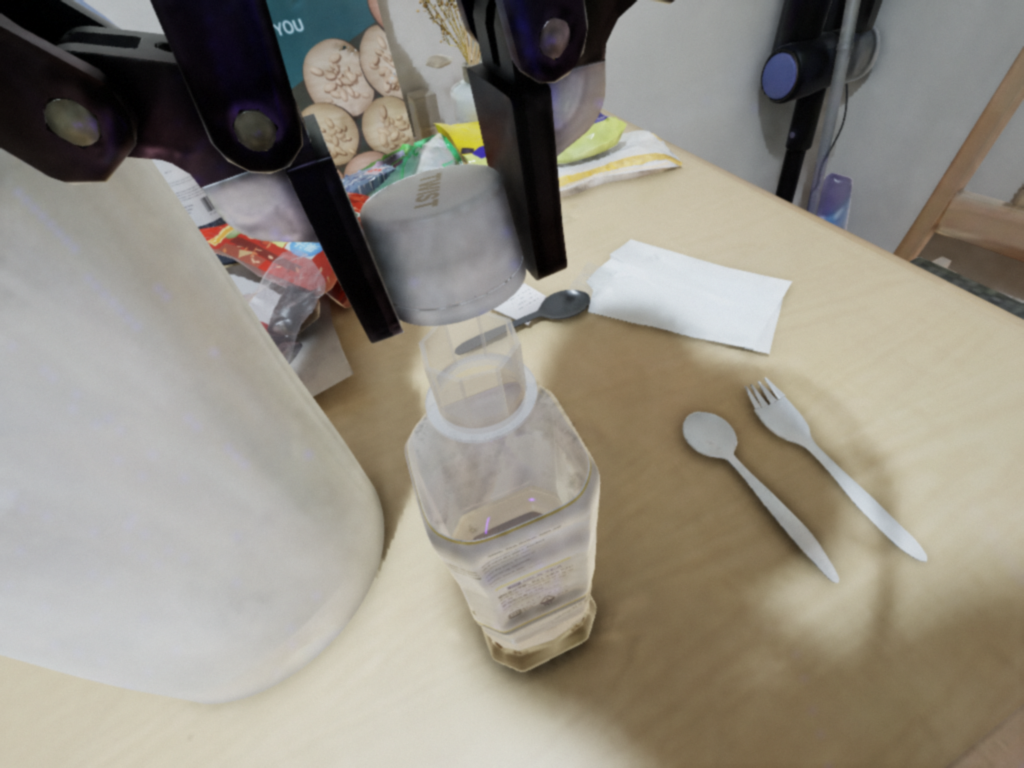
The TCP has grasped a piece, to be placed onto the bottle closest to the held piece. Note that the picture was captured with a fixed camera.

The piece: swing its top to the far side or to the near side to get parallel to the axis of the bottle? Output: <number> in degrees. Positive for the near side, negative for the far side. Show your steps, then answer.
If it were straight, the piece would be seen about 55° from end-on
It's seen about 62° from end-on
Its top leans 62 - 55 = 7° to the far side, so its leading end points to the near side
=> 7
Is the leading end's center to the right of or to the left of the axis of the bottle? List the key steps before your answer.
Leading end at (457, 284), bottle at (468, 342)
Gap along the axis ≈ 18.2 mm
Pushed straight on, it lands at (471, 341)
Its miss has a component of 2.7 px right
Scale that way ≈ 3.9 px/mm
Offset = 2.7 / 3.9 = 0.7 mm
=> Right
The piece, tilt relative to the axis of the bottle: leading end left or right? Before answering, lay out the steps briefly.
Leading end at (457, 284)
20 mm back along its center line: (430, 198)
If it were straight, that would be at (437, 202)
The difference has a component of 6.7 px left
At about 5.01 px/mm, that's 6.7 / 5.01 = 1.3 mm
Its top leans asin(1.3 / 20) = 4° that way, so its leading end points right
=> Right
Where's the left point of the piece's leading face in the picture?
(389, 304)
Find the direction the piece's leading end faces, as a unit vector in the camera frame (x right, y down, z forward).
[0.20, 0.73, 0.65]
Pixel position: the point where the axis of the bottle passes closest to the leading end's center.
(454, 285)
